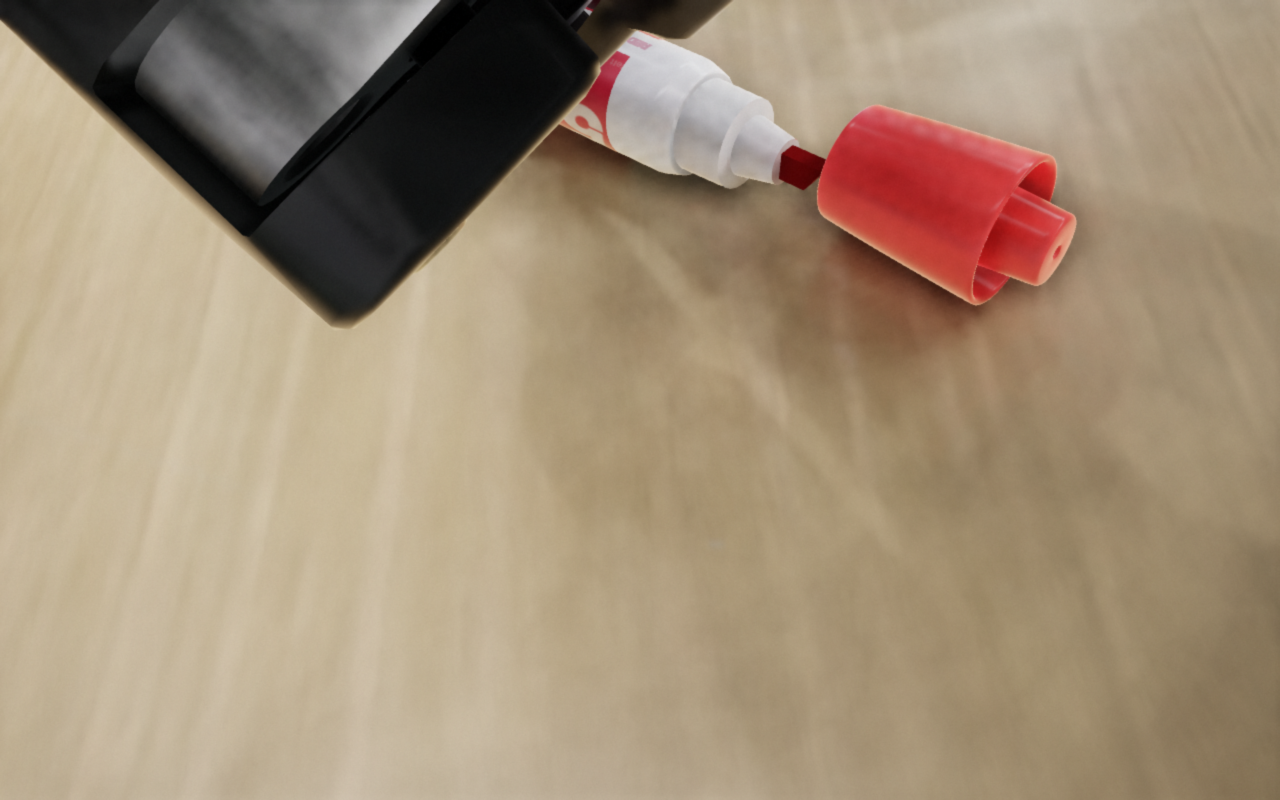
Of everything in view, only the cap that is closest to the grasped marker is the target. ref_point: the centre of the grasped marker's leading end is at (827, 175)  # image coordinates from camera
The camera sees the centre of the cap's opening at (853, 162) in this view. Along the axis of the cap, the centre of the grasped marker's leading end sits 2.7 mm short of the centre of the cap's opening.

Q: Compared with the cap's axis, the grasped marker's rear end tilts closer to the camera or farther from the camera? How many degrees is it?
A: 1° closer
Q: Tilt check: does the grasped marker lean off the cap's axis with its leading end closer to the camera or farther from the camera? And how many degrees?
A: 1° farther
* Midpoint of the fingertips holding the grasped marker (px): (496, 34)
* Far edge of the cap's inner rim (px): (872, 171)
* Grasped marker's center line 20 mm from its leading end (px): (705, 121)
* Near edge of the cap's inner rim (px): (832, 152)
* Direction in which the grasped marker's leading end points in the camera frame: [0.76, 0.47, -0.44]
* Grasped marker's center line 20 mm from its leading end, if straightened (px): (707, 121)
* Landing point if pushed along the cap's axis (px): (844, 183)
